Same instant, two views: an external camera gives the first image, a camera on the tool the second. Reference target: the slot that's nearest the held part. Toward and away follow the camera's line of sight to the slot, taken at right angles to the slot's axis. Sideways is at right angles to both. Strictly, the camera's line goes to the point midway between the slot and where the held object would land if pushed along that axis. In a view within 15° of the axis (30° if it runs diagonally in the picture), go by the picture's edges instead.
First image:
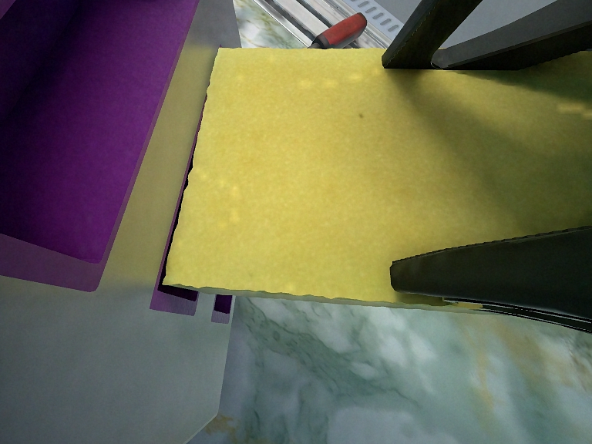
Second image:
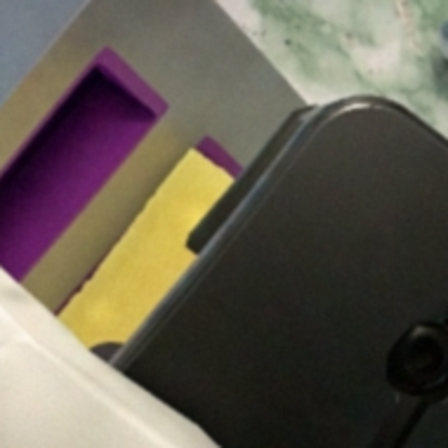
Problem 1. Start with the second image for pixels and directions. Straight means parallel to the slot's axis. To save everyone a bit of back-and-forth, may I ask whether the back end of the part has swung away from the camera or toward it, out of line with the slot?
Toward
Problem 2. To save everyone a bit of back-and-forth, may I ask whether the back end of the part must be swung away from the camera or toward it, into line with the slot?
Away
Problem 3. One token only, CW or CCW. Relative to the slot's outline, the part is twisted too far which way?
CCW
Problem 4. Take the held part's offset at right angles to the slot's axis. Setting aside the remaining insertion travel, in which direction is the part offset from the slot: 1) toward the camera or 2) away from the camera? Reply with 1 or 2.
1
